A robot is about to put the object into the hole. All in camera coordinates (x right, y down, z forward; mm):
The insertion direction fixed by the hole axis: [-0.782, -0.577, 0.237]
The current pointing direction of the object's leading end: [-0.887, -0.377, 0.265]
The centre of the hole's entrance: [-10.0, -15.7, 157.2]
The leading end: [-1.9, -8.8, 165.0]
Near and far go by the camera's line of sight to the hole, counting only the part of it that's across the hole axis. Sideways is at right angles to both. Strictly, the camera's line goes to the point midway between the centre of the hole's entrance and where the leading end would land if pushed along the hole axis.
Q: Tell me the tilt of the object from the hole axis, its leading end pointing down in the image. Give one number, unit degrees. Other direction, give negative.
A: 13
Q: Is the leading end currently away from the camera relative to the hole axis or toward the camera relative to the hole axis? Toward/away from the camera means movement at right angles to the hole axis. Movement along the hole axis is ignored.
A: away
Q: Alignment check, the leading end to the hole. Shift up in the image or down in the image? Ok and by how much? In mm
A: up, 1.2 mm
